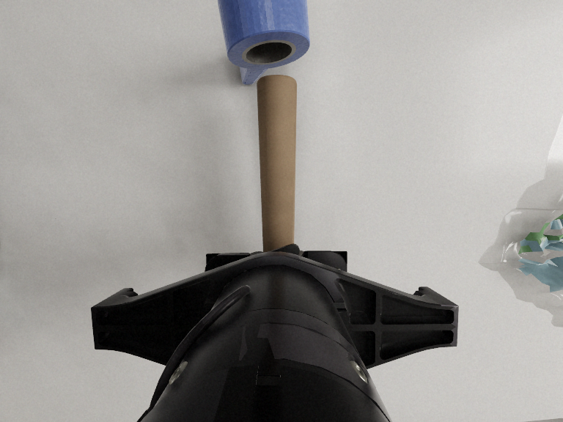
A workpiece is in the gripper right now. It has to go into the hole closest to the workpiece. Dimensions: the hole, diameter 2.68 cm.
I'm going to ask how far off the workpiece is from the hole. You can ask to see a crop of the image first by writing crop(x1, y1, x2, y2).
crop(160, 0, 410, 250)
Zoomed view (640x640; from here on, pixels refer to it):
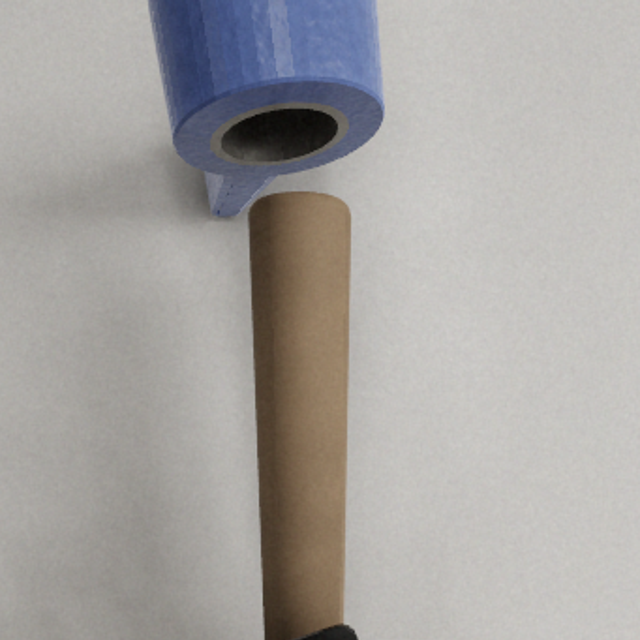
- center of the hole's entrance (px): (279, 137)
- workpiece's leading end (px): (299, 204)
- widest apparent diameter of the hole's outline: 119 px
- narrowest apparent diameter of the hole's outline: 51 px
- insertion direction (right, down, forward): [-0.13, -0.94, -0.31]
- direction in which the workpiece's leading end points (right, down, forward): [0.00, -0.95, -0.32]
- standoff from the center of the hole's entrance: 11.5 mm
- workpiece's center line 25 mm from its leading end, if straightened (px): (312, 312)
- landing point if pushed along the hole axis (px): (293, 149)

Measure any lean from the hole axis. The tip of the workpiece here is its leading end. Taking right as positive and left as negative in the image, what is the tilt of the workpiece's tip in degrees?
7°

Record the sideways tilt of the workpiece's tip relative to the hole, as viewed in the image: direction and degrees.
Right, 7°

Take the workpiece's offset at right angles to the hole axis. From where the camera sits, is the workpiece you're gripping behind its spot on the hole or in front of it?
Behind

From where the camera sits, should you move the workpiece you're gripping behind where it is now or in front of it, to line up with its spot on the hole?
In front
